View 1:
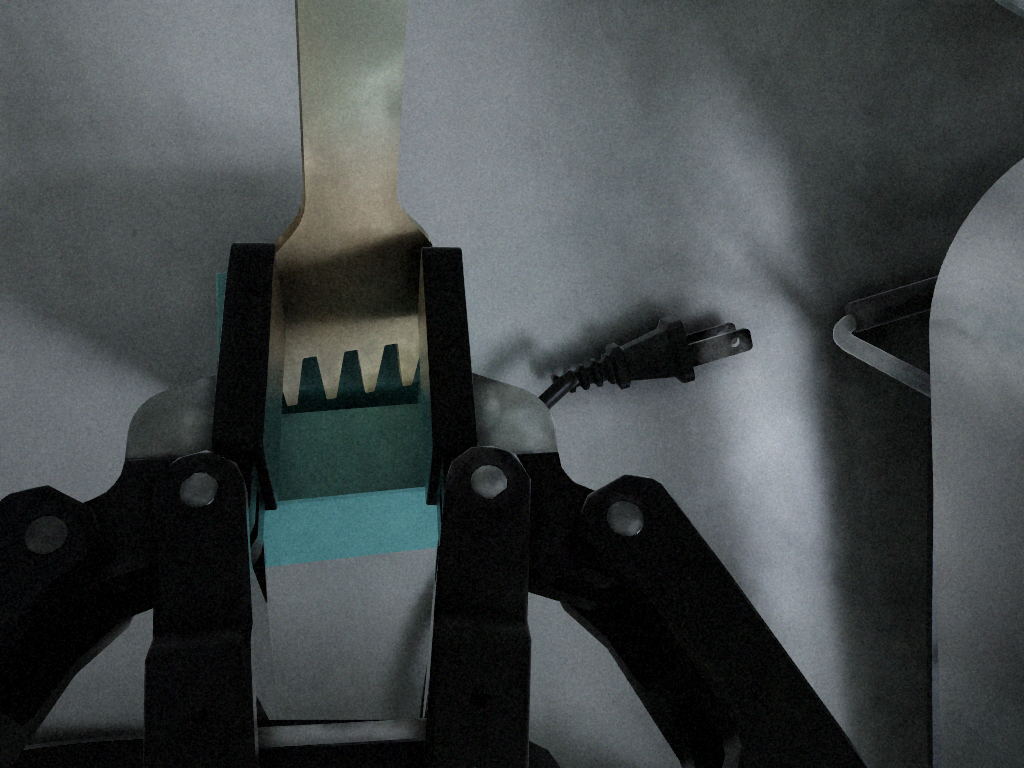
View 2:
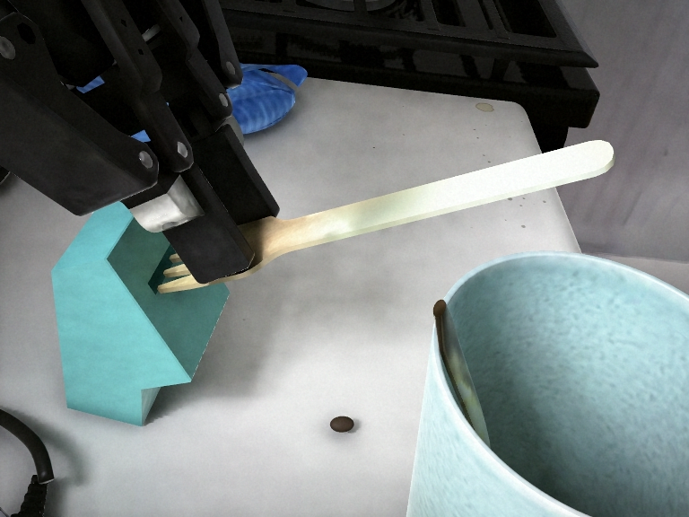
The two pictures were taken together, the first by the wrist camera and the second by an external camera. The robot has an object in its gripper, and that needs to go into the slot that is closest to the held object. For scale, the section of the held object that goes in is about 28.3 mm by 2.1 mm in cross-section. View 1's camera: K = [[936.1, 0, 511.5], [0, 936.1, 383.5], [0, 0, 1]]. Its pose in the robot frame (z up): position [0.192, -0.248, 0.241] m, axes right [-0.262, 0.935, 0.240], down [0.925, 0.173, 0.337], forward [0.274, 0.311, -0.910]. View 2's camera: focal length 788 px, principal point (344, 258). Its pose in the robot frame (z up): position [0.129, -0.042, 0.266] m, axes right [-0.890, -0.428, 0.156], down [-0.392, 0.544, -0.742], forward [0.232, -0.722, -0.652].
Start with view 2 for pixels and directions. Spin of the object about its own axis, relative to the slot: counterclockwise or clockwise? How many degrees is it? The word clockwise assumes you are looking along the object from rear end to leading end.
Counterclockwise, 7 degrees
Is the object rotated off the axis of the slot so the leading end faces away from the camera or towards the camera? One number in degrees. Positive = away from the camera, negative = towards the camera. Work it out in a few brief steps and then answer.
Leading end at (168, 266)
50 mm back along its center line: (287, 236)
If it were straight, that would be at (289, 240)
The difference has a component of 1.1 px towards the camera
At about 1.26 px/mm, that's 1.1 / 1.26 = 0.9 mm
Its rear end leans asin(0.9 / 50) = 1° that way, so its leading end points away from the camera
Answer: 1
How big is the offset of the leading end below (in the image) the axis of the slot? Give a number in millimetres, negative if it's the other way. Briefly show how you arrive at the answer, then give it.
Leading end at (168, 266), slot at (167, 260)
Gap along the axis ≈ 0.3 mm
Pushed straight in, it lands at (167, 266)
Its miss has a component of 5.9 px down in the image
Scale that way ≈ 2.73 px/mm
Offset = 5.9 / 2.73 = 2.2 mm
Answer: 2.2
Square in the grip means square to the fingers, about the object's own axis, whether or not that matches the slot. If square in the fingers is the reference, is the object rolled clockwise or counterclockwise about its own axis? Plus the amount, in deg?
Counterclockwise, 12 degrees
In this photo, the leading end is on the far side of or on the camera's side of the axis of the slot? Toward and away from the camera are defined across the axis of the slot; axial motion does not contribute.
Camera's side
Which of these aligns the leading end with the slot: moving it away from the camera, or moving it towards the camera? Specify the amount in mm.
Away, 0.7 mm
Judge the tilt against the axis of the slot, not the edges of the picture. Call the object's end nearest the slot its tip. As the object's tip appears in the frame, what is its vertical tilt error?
Tip tilted down
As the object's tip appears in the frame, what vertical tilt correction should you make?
Tip tilted up
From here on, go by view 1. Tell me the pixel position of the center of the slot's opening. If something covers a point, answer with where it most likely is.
(341, 398)
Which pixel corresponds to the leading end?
(349, 391)
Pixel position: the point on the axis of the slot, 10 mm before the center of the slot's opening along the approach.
(340, 365)
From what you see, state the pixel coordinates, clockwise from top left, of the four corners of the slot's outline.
(257, 393), (419, 381), (423, 403), (258, 416)
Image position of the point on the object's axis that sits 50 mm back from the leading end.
(350, 200)
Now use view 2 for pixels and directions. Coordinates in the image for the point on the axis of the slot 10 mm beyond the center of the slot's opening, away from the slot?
(190, 255)
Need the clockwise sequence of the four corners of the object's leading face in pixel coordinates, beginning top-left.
(176, 240), (179, 244), (159, 293), (156, 289)
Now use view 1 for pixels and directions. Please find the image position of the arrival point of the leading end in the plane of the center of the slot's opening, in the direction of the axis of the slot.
(349, 392)
